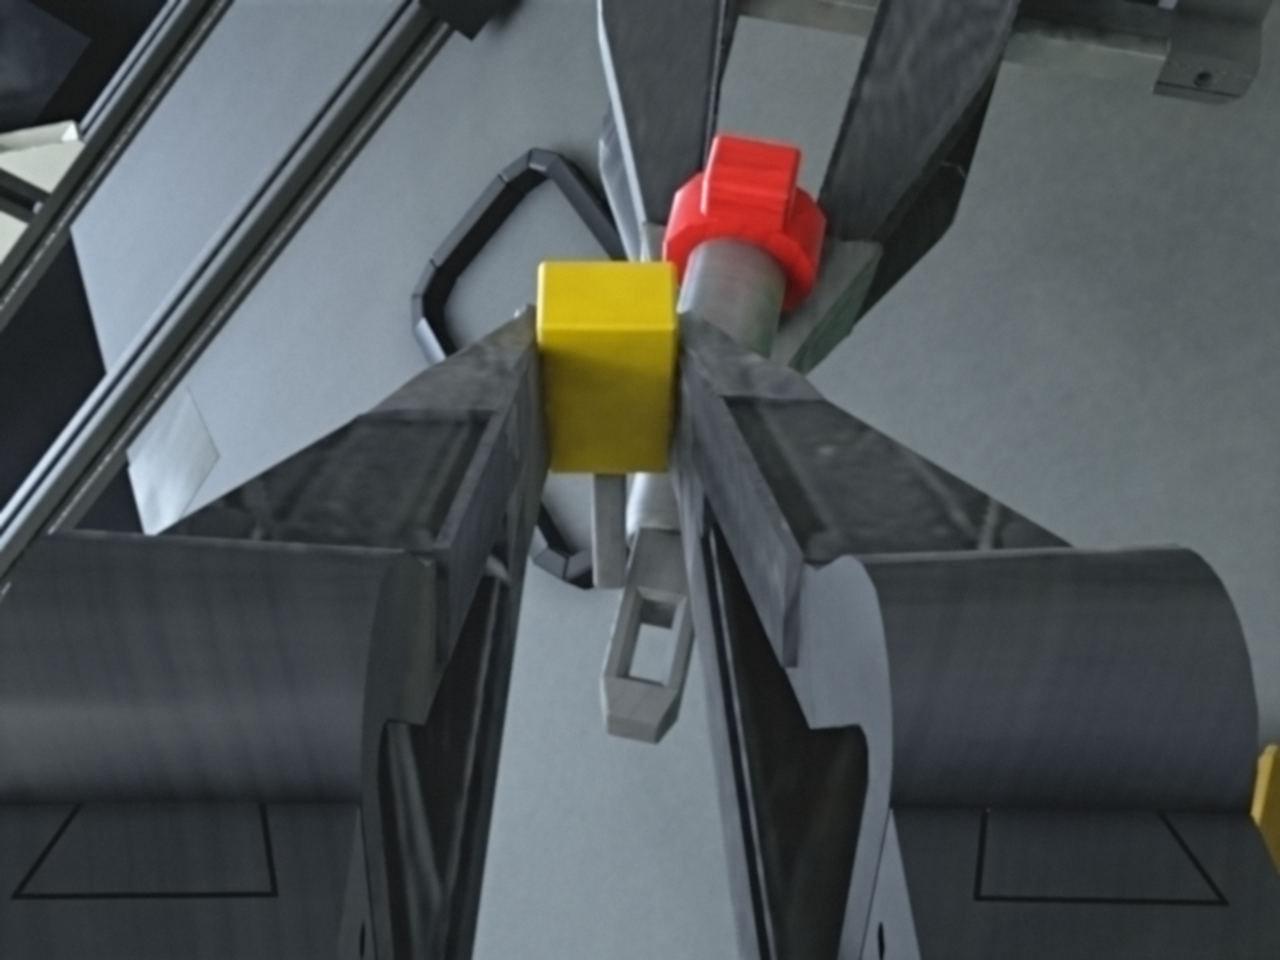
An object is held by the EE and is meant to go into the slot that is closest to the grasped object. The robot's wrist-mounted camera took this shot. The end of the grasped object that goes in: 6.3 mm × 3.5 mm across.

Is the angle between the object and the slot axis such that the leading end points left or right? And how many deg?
0°
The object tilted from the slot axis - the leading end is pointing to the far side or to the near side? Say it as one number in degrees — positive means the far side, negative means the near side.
-5
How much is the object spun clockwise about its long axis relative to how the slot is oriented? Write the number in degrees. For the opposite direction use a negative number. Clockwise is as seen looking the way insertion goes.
-13
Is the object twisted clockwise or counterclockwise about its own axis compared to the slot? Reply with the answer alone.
counterclockwise
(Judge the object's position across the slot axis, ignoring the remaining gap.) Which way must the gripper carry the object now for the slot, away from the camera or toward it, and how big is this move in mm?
Toward the camera, 6.4 mm.
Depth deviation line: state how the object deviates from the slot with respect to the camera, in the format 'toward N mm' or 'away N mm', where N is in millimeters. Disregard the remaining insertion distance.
away 6.4 mm
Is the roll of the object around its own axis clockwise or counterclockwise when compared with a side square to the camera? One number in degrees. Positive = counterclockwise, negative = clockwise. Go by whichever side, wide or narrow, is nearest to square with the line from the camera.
-1
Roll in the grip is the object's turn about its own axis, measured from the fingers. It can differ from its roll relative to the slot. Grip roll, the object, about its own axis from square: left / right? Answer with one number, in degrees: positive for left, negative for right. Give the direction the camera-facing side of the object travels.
0
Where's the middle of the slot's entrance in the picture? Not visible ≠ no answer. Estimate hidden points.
[651, 636]
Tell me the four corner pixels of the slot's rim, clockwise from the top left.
[640, 591], [680, 599], [662, 681], [621, 673]
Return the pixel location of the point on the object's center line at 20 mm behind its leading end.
[609, 475]
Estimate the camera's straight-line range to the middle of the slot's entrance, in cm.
17.2 cm
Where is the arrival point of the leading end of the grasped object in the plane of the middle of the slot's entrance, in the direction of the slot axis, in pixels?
[610, 582]
